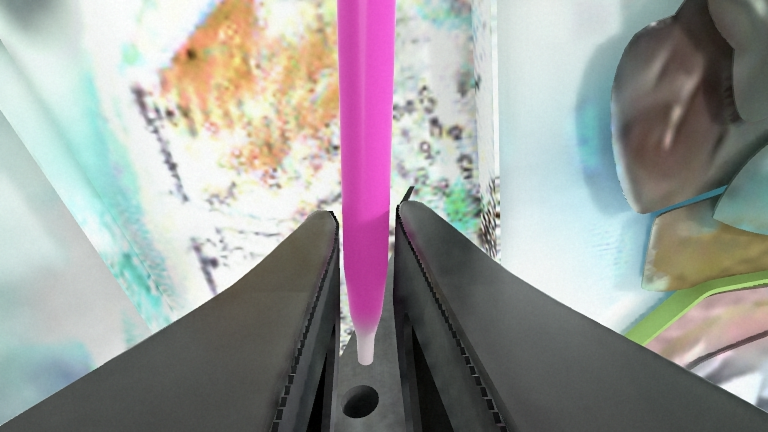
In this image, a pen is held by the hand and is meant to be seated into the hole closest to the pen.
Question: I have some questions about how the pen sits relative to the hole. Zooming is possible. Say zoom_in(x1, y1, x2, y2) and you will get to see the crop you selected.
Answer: zoom_in(260, 212, 480, 432)
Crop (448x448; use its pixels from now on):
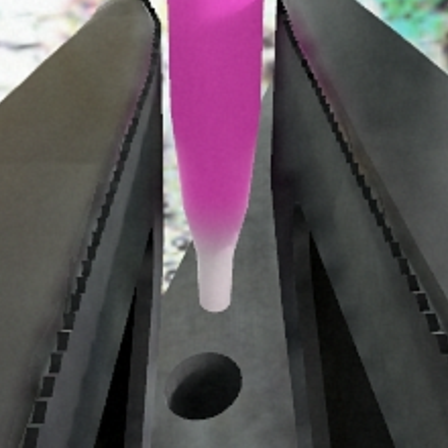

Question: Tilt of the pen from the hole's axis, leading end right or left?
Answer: Left

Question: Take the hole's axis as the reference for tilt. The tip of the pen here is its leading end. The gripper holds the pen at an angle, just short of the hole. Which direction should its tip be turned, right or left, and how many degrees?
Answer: Right, 11 degrees

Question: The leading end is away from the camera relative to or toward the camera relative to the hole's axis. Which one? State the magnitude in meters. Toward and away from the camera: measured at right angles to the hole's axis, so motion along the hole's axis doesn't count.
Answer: Away, 0.0060 m

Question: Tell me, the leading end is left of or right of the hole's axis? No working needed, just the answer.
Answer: Right

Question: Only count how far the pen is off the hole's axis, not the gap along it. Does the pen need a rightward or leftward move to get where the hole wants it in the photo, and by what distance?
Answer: Leftward, 3.2 mm
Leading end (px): [214, 300]
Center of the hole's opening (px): [202, 385]
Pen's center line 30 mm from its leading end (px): [215, 23]
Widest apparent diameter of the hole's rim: 82 px
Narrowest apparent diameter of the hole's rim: 64 px
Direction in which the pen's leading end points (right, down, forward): [-0.02, 0.84, 0.54]
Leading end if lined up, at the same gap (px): [195, 362]
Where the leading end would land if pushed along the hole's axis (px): [221, 322]
